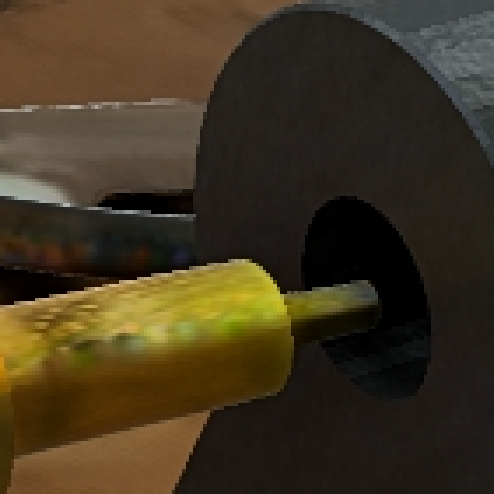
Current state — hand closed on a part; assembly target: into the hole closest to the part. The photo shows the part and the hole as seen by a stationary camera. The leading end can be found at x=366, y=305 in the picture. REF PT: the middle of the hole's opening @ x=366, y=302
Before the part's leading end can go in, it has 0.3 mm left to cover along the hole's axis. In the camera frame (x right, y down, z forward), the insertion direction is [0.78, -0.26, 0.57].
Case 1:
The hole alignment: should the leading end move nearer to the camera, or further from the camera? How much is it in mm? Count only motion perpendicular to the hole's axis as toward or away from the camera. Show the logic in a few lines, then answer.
Leading end at x=366, y=305, hole at x=366, y=302
Gap along the axis ≈ 0.3 mm
Pushed straight in, it lands at x=369, y=304
Its miss has a component of 3.0 px nearer to the camera
Scale that way ≈ 6.73 px/mm
Offset = 3.0 / 6.73 = 0.4 mm
So: further, 0.4 mm
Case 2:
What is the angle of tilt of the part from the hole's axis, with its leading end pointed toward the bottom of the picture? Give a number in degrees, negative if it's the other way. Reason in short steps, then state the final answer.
Leading end at x=366, y=305
30 mm back along its center line: x=53, y=371
If it were straight, that would be at x=56, y=398
The difference has a component of 27.2 px toward the top of the picture
At about 12.85 px/mm, that's 27.2 / 12.85 = 2.1 mm
Its back end leans asin(2.1 / 30) = 4° that way, so its leading end points toward the bottom of the picture
So: +4
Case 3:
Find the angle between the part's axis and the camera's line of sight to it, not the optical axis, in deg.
56°
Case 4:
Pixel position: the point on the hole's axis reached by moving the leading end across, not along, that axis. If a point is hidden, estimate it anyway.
x=362, y=303
